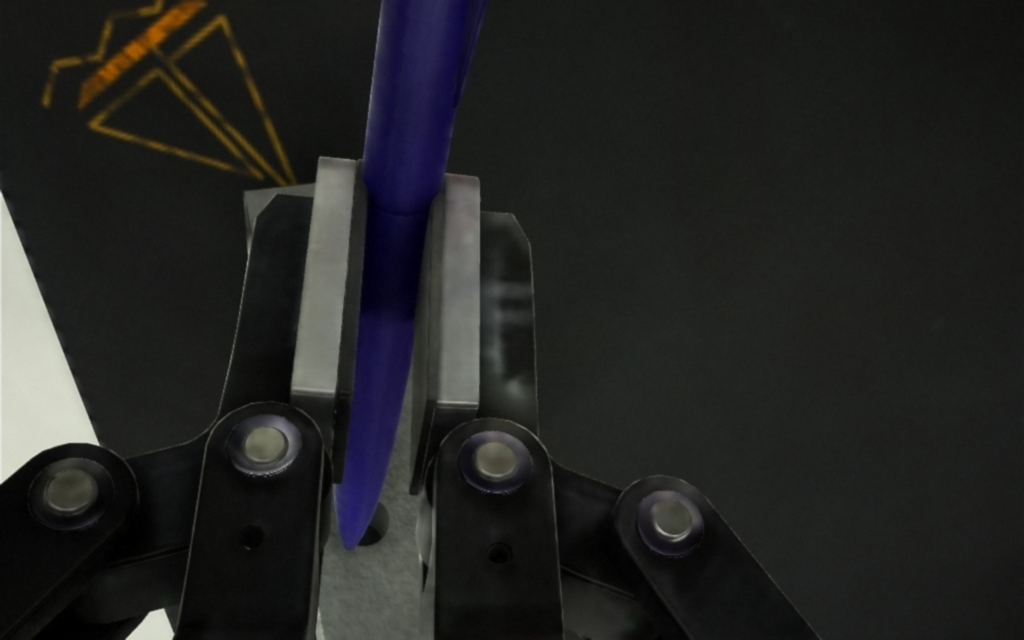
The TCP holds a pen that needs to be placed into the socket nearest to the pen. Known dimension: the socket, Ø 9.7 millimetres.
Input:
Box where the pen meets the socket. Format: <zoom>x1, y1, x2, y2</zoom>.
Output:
<zoom>230, 450, 420, 640</zoom>
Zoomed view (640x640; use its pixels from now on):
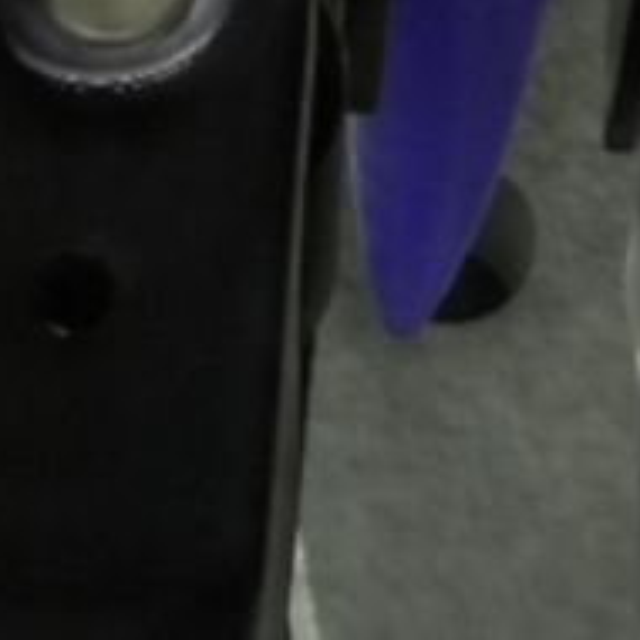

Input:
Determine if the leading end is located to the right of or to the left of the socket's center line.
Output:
left

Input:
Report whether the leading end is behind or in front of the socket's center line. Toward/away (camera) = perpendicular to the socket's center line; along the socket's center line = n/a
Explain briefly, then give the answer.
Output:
Leading end at (402, 319), socket at (450, 239)
Gap along the axis ≈ 3.0 mm
Pushed straight in, it lands at (400, 334)
Its miss has a component of 101.2 px toward the viewer
Scale that way ≈ 17.44 px/mm
Offset = 101.2 / 17.44 = 5.8 mm
=> in front

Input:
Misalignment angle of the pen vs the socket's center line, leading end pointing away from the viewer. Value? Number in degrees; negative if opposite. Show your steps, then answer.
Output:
If it were straight, the pen would be seen about 16° from end-on
It's seen about 30° from end-on
Its rear end leans 30 - 16 = 14° away from the viewer, so its leading end points toward the viewer
=> -14
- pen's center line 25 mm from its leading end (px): (440, 62)
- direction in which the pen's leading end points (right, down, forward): [-0.18, 0.67, 0.72]
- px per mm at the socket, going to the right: 17.8
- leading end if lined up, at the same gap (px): (453, 223)
